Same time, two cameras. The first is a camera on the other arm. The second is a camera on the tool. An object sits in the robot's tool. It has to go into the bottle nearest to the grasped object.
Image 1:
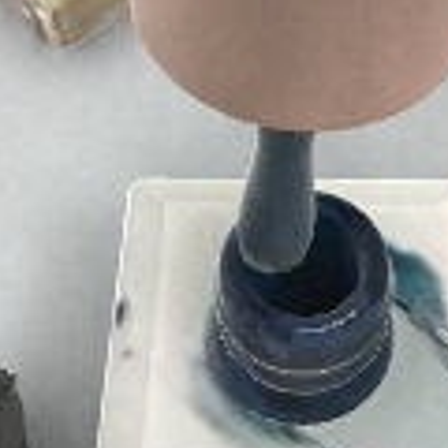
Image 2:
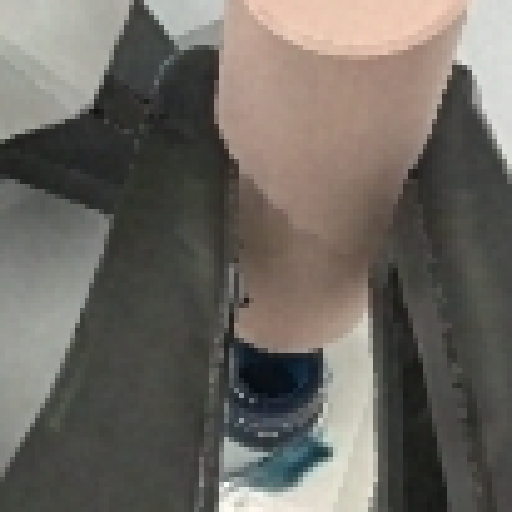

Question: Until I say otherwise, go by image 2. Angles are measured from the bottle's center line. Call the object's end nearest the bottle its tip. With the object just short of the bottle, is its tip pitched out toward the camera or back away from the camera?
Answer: Back away from the camera
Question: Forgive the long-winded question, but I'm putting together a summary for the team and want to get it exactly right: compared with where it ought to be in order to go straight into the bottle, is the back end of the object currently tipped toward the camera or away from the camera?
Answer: Toward
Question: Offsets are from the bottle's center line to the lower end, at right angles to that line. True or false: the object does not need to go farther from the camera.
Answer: True
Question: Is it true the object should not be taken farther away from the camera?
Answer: Yes
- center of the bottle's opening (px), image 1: (304, 258)
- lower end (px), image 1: (272, 249)
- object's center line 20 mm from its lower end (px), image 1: (294, 60)
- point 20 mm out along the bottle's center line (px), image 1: (307, 79)
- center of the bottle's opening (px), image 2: (272, 361)
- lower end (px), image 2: (275, 336)
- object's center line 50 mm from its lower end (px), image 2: (310, 172)
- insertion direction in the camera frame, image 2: [-0.06, 0.51, 0.86]
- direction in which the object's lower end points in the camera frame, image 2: [-0.05, 0.45, 0.89]
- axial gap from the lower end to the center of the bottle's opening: 2 mm
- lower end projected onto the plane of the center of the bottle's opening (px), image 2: (274, 342)
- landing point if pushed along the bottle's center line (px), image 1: (273, 263)
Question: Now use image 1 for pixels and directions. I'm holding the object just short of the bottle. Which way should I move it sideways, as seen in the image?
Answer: Right.
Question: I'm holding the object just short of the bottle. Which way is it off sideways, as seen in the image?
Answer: Left.
